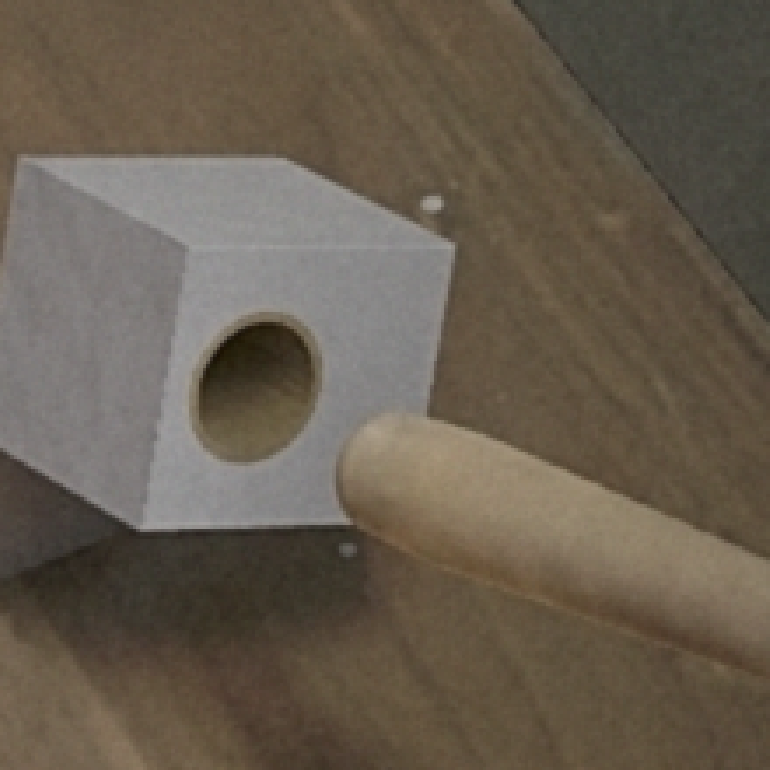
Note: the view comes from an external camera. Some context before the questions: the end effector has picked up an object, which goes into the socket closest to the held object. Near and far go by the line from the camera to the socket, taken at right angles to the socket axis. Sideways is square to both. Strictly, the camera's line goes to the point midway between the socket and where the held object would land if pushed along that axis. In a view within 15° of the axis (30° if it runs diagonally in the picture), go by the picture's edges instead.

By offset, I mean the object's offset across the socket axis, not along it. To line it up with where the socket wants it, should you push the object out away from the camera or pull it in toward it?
Push out
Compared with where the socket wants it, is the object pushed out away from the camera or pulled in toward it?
Pulled in
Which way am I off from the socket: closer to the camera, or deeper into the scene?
Closer to the camera.
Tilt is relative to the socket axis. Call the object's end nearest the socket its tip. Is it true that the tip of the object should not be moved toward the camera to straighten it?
Yes
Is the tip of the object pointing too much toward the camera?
Yes
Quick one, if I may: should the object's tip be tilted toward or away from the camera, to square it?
Away
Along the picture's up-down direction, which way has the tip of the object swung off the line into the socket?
Downward
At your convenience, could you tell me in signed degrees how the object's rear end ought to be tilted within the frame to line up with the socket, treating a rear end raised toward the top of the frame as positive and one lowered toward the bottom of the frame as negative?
-5°
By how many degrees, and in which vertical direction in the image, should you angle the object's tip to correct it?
5° up
